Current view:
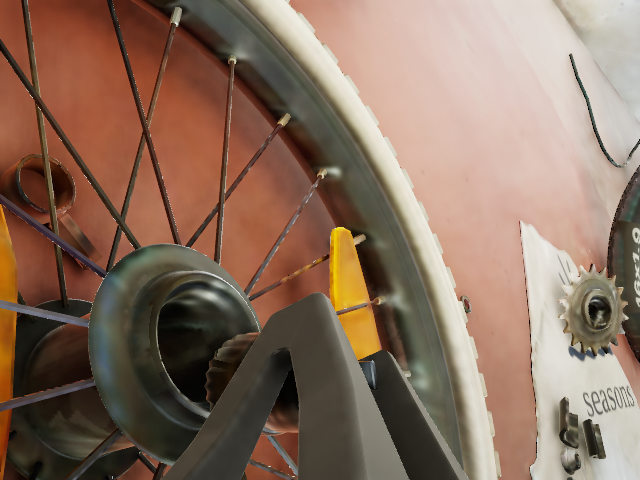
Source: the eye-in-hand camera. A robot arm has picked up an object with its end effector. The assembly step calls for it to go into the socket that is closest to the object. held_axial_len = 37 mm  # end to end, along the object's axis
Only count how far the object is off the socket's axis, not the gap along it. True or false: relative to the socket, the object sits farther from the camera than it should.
False

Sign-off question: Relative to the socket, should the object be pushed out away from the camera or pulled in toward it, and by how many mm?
Out away from the camera, 3 mm

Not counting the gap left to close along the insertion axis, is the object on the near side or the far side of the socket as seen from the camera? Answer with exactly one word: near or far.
near

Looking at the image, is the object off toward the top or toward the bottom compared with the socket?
It's off toward the bottom of the image.

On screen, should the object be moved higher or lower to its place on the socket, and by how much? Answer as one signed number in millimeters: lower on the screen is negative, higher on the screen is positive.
+12 mm

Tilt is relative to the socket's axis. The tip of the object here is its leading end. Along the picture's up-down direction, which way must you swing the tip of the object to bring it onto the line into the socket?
Downward

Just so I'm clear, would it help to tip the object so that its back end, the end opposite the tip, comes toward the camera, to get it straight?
No
